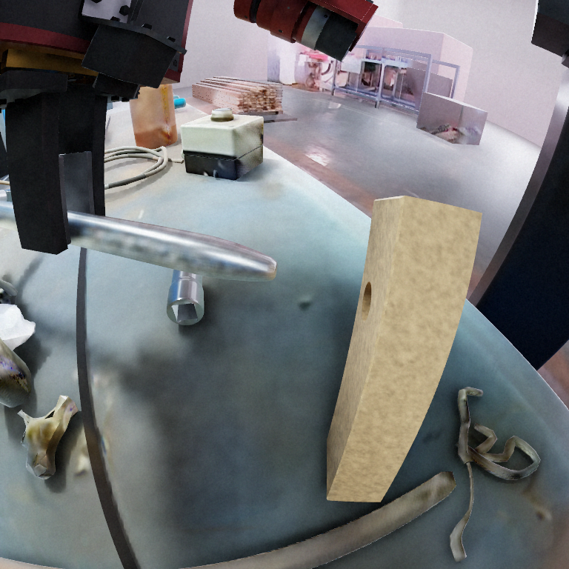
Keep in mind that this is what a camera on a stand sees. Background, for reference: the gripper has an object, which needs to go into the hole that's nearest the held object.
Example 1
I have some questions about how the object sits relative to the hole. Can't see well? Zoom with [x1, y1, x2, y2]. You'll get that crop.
[150, 160, 390, 400]
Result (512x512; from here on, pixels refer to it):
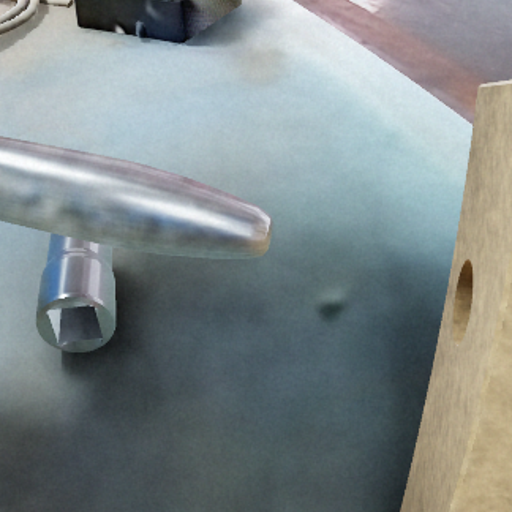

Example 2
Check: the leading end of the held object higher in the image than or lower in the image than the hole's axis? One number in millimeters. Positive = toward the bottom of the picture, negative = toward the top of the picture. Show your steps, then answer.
Leading end at [270, 236], hole at [462, 302]
Gap along the axis ≈ 30.2 mm
Pushed straight in, it lands at [459, 260]
Its miss has a component of 40.7 px toward the top of the picture
Scale that way ≈ 6.55 px/mm
Offset = 40.7 / 6.55 = 6.2 mm
Answer: -6.2

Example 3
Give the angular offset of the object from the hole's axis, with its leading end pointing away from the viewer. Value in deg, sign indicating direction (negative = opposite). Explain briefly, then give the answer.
If it were straight, the object would be seen about 97° from end-on
It's seen about 95° from end-on
Its back end leans 97 - 95 = 2° toward the viewer, so its leading end points away from the viewer
Answer: 2

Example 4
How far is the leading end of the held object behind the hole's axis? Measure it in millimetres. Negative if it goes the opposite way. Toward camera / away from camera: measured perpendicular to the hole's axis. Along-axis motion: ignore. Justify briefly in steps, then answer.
Leading end at [270, 236], hole at [462, 302]
Gap along the axis ≈ 30.2 mm
Pushed straight in, it lands at [459, 260]
Its miss has a component of 8.1 px away from the viewer
Scale that way ≈ 1.27 px/mm
Offset = 8.1 / 1.27 = 6.4 mm
Answer: 6.4

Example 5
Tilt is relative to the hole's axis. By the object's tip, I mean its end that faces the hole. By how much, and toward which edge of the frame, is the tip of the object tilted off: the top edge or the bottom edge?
5° toward the bottom edge

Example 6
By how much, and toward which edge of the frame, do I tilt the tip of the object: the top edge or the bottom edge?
5° toward the top edge
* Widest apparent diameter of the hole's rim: 86 px
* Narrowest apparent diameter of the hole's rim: 17 px
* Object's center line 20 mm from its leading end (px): [150, 210]
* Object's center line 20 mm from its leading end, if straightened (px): [150, 222]
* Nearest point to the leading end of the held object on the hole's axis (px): [260, 276]
